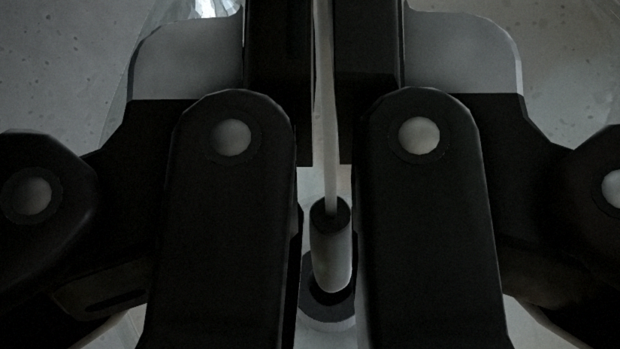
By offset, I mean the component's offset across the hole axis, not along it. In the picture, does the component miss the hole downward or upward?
It misses downward in the picture.
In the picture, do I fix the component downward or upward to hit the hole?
Fix it upward in the picture.
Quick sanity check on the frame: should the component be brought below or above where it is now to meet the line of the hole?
Above
